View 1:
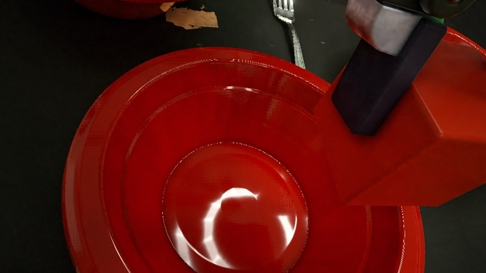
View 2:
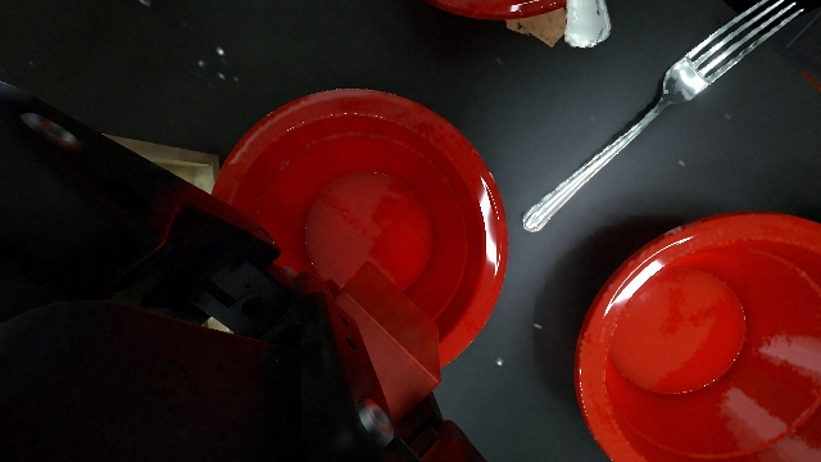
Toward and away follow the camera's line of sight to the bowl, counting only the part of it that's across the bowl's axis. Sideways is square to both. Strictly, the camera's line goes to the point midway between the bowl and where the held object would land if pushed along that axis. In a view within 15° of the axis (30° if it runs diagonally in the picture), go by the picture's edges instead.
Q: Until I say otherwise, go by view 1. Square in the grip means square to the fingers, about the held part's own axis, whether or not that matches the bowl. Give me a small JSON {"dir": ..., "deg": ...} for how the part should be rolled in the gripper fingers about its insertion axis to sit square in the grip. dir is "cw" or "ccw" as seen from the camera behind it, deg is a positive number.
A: {"dir": "cw", "deg": 3}
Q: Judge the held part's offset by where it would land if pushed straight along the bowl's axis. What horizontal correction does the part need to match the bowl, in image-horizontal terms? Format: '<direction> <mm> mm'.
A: left 30.0 mm
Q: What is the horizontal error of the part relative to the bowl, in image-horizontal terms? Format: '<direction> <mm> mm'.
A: right 30.0 mm
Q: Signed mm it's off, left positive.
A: -30.0 mm
